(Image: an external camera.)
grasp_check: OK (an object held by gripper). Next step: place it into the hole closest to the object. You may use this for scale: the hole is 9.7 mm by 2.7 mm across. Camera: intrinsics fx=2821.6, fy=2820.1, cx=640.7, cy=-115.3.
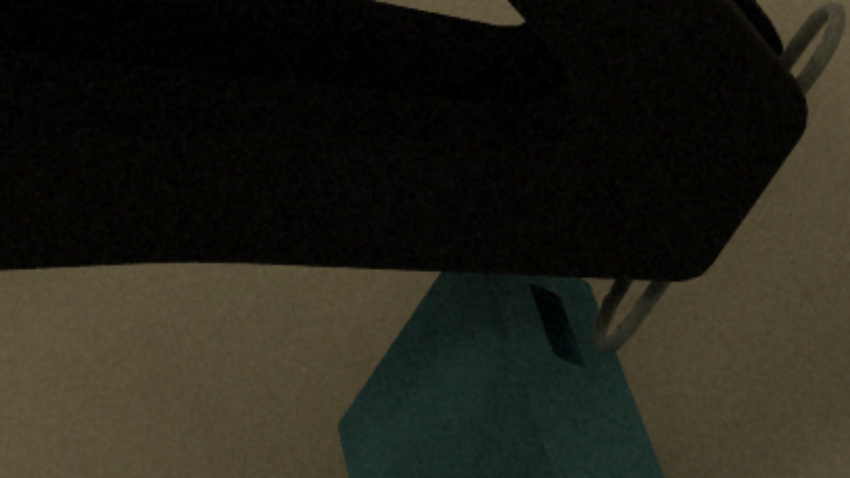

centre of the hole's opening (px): (556, 324)
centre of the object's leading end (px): (594, 347)
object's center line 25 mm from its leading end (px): (804, 53)
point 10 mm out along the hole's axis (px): (636, 209)
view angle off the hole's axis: 69°
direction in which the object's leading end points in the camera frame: [-0.55, 0.80, 0.22]
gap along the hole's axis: 0.8 mm
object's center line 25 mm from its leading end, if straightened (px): (801, 51)

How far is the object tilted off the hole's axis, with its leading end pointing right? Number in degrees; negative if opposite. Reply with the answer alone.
-1

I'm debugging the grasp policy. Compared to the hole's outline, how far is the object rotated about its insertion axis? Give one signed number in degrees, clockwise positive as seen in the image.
11°

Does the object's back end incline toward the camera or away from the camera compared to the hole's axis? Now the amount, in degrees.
0°

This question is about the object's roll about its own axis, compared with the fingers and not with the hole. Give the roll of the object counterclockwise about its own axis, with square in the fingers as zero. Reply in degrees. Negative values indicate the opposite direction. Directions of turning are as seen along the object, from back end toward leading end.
-5

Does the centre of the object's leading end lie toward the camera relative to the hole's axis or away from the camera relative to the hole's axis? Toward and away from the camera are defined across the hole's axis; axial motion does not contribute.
toward
